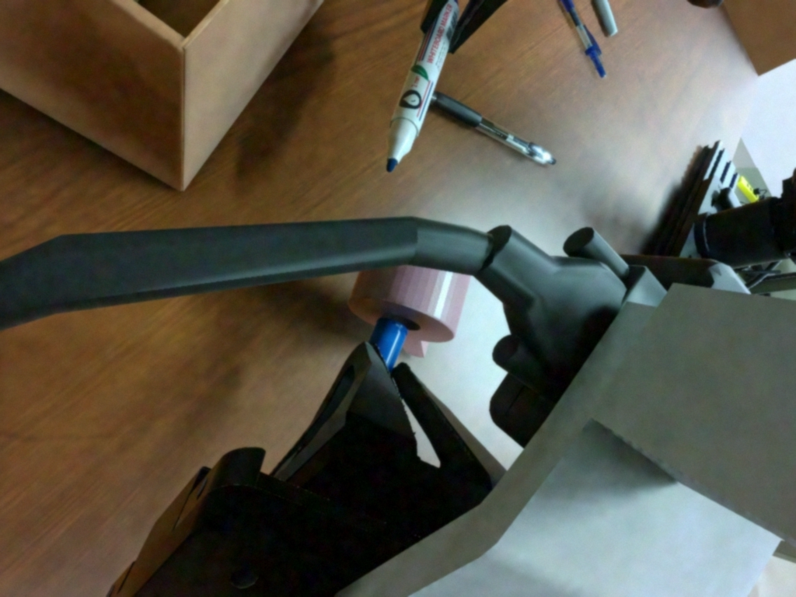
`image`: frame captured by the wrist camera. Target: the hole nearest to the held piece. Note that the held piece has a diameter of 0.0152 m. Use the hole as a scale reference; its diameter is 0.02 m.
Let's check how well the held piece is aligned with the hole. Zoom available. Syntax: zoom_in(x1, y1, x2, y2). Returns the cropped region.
zoom_in(340, 260, 440, 360)
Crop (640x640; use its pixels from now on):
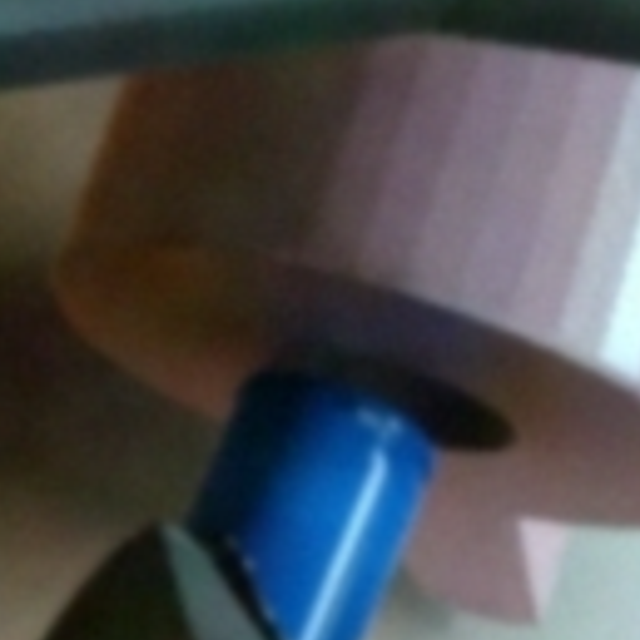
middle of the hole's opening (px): (385, 400)
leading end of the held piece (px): (336, 425)
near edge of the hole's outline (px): (398, 364)
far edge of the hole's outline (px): (374, 432)
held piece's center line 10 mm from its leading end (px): (284, 549)
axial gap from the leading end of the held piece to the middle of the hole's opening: 0.004 m
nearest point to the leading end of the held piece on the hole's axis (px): (369, 451)
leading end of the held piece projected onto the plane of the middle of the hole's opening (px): (354, 373)
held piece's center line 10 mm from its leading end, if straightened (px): (293, 557)
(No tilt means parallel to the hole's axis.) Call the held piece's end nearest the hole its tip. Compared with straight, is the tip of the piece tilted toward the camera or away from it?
The tip is tilted 7° away from the camera.
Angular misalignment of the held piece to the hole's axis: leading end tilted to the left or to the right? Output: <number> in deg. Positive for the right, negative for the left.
+4
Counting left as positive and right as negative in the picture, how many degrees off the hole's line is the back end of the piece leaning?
4°
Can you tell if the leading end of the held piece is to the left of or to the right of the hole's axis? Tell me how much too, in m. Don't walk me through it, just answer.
left, 0.003 m
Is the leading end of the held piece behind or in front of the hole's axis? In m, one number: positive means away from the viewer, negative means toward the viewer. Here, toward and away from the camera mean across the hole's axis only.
-0.004
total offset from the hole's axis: 0.005 m
